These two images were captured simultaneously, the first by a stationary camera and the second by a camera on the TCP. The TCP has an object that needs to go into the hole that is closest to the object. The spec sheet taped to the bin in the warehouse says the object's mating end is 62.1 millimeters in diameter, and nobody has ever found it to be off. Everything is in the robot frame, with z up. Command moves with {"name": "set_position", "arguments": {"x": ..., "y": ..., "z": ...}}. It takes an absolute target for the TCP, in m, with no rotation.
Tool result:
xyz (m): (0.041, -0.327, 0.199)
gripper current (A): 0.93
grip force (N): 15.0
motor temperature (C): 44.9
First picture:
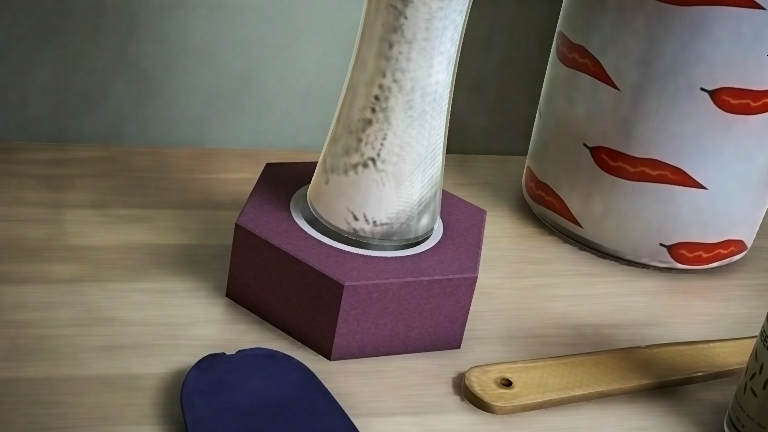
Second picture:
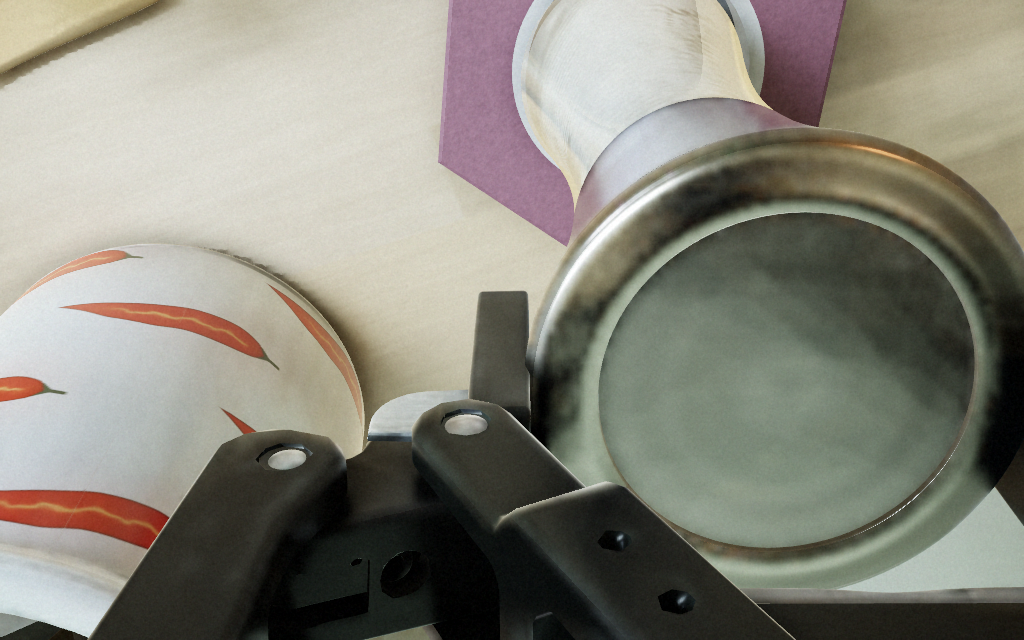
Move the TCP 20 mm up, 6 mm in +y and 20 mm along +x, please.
{"name": "set_position", "arguments": {"x": 0.061, "y": -0.321, "z": 0.219}}
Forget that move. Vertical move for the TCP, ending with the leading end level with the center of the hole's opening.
{"name": "set_position", "arguments": {"x": 0.041, "y": -0.327, "z": 0.195}}
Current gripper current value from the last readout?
0.93 A
